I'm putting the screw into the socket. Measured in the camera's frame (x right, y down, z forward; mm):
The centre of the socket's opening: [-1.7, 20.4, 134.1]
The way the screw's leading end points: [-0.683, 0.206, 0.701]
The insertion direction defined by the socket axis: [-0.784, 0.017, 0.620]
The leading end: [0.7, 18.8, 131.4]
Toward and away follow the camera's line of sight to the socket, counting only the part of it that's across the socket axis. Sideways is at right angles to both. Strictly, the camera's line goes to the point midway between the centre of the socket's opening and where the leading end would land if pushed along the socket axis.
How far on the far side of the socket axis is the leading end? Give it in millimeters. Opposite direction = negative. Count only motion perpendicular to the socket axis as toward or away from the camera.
-1

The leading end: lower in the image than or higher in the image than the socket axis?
Higher

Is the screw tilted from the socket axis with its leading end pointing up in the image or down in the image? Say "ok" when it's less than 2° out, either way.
Down

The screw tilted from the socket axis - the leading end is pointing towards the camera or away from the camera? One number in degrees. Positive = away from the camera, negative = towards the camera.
9.1
